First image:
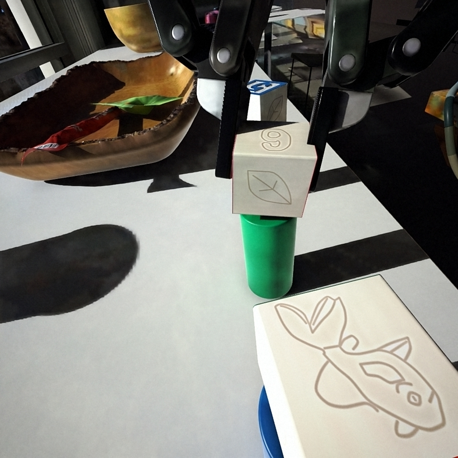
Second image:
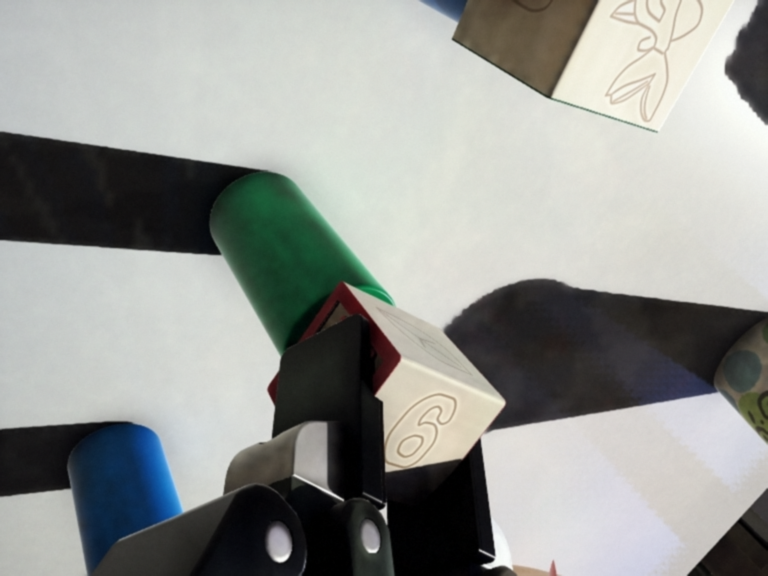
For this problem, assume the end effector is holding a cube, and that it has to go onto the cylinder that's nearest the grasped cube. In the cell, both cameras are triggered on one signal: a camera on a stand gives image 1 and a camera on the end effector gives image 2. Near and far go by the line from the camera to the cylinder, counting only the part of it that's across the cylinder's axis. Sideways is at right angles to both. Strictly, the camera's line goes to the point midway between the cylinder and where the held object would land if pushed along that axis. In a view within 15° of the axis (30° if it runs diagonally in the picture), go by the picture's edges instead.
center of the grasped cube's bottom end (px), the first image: [266, 195]
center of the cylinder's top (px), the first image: [268, 206]
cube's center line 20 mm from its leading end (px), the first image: [271, 158]
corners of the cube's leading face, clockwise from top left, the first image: [237, 176], [297, 179], [302, 218], [232, 214]
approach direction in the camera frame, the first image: [0.11, 0.74, 0.66]
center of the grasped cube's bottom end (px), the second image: [355, 355]
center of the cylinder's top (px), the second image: [343, 337]
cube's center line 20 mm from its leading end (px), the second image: [391, 409]
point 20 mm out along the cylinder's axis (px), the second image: [381, 395]
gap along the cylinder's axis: 6.2 mm
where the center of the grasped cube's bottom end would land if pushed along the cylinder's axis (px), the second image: [344, 339]
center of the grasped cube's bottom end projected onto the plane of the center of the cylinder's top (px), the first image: [267, 206]
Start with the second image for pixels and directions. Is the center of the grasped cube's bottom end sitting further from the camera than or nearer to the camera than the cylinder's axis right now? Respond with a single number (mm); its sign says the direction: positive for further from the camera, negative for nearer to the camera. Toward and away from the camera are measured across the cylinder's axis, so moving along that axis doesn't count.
0.5
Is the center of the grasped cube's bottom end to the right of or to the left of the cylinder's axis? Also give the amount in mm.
right, 0.1 mm
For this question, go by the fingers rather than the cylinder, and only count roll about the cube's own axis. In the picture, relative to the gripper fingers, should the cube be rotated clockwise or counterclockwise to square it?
It should be rotated clockwise.
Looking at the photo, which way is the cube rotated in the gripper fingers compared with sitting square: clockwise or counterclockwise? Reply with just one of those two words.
counterclockwise
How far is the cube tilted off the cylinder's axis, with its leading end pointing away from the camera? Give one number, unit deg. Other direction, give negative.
7
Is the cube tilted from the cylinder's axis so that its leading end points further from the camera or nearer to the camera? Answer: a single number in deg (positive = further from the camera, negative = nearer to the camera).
7
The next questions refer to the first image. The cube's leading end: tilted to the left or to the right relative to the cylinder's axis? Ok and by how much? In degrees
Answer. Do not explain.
left, 6°
